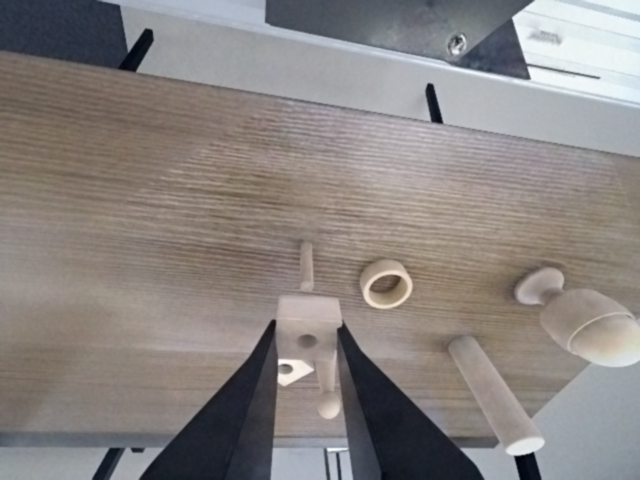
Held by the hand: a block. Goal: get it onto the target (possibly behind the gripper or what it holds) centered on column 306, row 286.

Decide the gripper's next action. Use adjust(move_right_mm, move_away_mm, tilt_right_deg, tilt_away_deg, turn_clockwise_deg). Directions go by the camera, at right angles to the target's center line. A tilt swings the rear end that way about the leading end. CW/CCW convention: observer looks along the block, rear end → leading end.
adjust(0.2, 0.4, -1, -1, 0)

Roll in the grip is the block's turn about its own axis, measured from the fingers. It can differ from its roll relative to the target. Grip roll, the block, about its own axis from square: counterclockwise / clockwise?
clockwise

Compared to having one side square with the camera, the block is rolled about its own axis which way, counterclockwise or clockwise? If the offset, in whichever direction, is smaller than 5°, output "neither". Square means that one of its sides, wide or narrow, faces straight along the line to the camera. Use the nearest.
clockwise

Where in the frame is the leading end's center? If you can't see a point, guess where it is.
(306, 316)

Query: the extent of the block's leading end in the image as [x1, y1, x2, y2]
[276, 293, 339, 336]

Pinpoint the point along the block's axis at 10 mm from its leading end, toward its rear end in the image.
(306, 332)

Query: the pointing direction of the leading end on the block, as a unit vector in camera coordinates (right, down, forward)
[-0.07, -0.50, 0.87]

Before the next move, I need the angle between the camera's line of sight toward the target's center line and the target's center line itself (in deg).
39.8

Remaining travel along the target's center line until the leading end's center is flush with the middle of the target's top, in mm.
24.3 mm

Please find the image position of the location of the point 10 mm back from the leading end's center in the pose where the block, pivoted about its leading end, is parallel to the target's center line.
(306, 331)

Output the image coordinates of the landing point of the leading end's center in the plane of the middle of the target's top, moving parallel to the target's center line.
(306, 286)

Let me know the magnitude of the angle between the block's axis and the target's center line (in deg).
1.0
